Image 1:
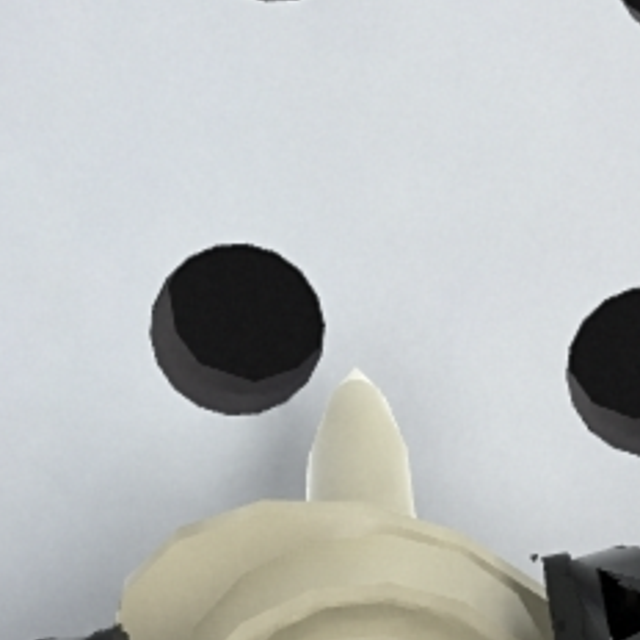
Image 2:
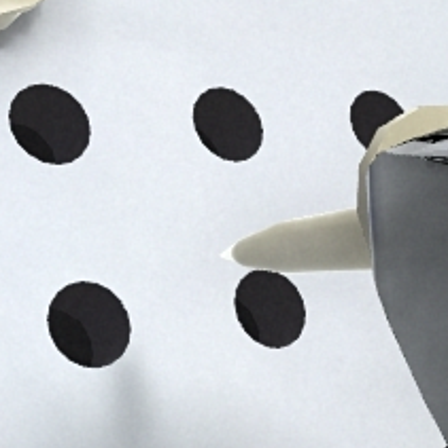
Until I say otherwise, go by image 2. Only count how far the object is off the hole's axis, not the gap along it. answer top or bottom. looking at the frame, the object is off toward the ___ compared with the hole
top
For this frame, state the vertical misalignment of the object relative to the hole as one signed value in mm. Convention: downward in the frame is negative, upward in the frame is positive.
+3 mm
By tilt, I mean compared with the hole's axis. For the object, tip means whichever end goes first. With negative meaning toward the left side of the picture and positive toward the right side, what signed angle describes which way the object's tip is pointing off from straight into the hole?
-8°
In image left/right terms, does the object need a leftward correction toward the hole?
Yes
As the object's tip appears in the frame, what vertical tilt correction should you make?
Tip tilted down
